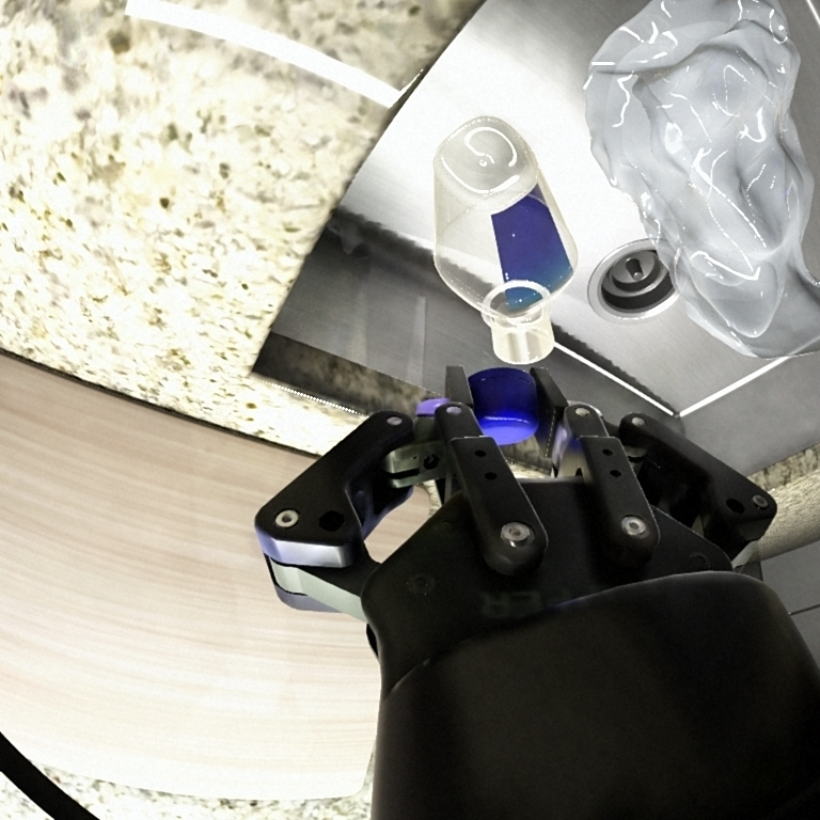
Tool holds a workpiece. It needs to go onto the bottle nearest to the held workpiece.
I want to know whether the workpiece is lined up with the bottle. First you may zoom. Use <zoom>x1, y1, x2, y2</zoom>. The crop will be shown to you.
<zoom>360, 280, 580, 500</zoom>
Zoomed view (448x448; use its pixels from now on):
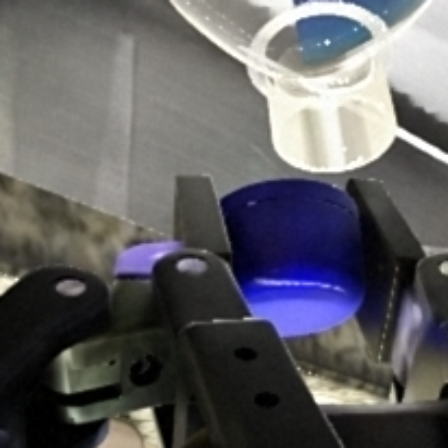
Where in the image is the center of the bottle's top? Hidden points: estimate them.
(335,134)
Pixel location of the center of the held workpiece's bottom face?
(281,218)
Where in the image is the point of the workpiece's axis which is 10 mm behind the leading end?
(286,264)
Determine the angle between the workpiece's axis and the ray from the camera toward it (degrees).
61
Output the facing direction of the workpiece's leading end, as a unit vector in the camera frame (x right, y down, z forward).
[0.02, -0.89, 0.45]
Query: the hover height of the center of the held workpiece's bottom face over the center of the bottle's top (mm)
15.2
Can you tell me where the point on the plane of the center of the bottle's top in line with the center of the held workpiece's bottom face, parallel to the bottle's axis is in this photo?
(275,157)
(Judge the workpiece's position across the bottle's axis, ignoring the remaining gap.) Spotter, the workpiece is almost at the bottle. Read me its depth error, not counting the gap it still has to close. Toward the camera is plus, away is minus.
-5.1 mm
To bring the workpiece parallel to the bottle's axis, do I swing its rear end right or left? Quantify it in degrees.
0°
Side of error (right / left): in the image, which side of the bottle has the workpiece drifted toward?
Left
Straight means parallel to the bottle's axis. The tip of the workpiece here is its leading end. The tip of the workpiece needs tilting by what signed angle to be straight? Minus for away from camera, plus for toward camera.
-4°
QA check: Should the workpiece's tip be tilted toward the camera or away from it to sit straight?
The tip should be tilted 4° away from the camera.
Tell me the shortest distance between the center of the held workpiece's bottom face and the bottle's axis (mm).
13.7
